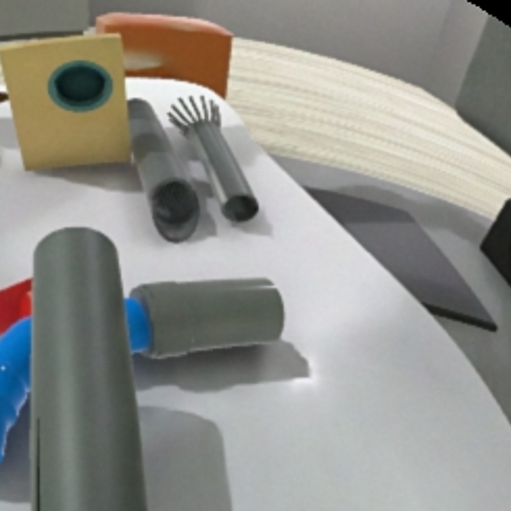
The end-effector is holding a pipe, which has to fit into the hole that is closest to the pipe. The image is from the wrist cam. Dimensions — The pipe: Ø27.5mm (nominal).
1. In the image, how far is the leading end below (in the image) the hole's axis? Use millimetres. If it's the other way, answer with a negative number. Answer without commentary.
+9.9

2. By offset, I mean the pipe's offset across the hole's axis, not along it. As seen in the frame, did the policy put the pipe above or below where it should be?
Below

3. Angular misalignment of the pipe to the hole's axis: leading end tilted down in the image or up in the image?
up

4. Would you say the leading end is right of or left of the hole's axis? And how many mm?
left, 4.5 mm

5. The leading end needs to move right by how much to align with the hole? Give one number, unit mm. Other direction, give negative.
+4.5

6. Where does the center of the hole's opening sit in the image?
(80, 86)

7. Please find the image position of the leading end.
(75, 258)

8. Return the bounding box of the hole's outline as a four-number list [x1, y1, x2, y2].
[53, 65, 106, 107]

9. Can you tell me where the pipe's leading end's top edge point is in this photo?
(74, 226)

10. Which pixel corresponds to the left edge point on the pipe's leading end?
(32, 260)

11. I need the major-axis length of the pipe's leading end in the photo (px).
85 px

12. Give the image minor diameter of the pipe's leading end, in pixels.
61 px

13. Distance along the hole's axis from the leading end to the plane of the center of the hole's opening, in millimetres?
Hard to tell from nearly end-on: probably 200 to 240 mm. A look from the side would settle it.

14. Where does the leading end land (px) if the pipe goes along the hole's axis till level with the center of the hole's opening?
(73, 99)

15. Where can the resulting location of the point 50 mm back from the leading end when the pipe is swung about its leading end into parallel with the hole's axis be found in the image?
(77, 352)
